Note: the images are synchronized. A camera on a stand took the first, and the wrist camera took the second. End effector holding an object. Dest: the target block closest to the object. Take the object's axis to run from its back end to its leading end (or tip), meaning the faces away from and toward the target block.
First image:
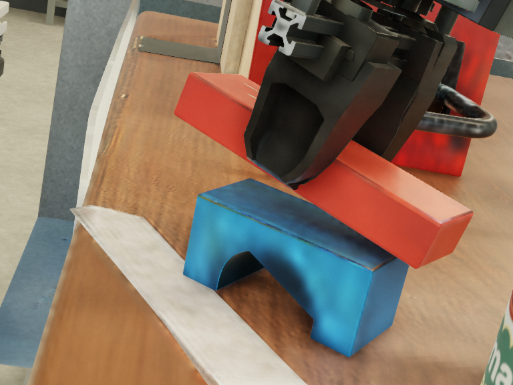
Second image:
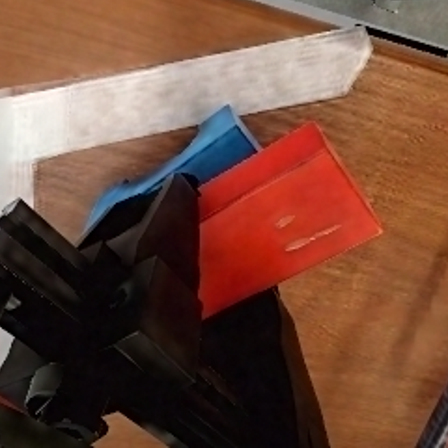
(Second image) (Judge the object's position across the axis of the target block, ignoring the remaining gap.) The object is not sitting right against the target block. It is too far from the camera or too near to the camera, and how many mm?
Too far from the camera, by 0.6 mm.
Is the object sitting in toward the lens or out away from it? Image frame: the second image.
out
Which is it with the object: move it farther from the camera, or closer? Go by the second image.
Move it closer to the camera, 0.6 mm.
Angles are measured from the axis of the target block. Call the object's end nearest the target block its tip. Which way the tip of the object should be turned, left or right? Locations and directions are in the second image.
It should be turned to the left.
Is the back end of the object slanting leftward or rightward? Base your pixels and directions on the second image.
It slants leftward.
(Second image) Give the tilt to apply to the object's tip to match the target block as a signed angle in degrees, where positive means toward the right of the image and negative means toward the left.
-5°
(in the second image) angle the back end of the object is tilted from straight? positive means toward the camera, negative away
-10°
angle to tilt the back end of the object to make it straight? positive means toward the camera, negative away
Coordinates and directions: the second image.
+10°
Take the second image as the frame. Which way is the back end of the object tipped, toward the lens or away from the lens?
Away from the lens
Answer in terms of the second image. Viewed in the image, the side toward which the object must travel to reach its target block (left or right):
Left
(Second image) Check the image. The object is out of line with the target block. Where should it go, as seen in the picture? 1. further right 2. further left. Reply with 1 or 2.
2
